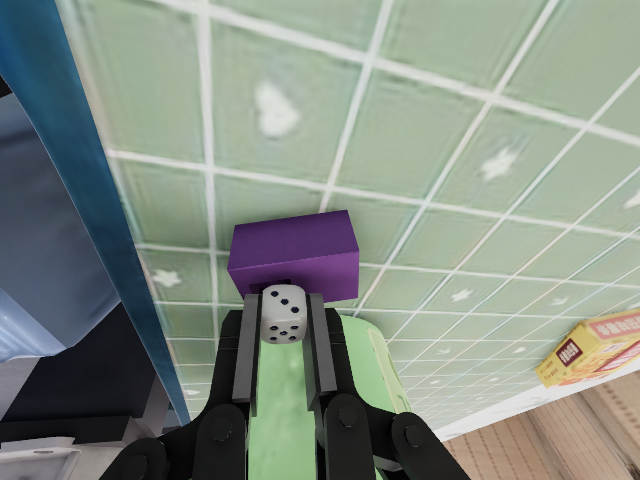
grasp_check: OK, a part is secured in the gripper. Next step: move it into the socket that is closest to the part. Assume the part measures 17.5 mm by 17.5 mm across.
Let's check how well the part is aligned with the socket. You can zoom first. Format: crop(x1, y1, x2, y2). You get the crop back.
crop(190, 240, 320, 370)
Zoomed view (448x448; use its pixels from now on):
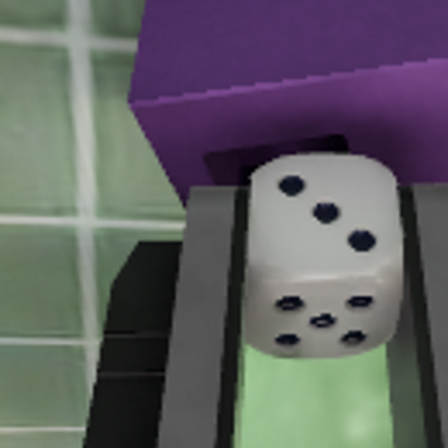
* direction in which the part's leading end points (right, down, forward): [-0.13, -0.65, 0.75]

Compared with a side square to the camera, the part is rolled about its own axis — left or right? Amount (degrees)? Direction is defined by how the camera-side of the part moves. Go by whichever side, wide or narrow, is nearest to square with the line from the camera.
4° right
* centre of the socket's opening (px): (287, 184)

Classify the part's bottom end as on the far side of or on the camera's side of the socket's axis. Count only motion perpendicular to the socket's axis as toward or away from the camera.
camera's side

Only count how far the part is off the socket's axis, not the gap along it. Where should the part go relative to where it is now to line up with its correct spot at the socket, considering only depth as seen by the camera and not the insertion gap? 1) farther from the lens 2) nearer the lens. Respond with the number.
1
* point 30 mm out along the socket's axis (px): (283, 417)

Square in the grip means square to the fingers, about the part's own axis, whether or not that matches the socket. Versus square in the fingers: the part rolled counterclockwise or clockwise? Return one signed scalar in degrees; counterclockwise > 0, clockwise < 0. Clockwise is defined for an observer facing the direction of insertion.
0

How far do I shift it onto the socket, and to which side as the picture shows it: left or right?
4 mm to the left
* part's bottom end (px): (320, 195)
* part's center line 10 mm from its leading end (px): (321, 264)
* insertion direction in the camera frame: [-0.11, -0.70, 0.71]
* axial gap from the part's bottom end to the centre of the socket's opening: 5 mm
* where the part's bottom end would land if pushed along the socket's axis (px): (319, 163)

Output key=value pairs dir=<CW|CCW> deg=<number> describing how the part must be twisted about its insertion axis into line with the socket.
dir=CCW deg=14

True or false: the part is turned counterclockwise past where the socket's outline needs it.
False

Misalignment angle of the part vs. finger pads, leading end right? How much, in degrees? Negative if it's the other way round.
0
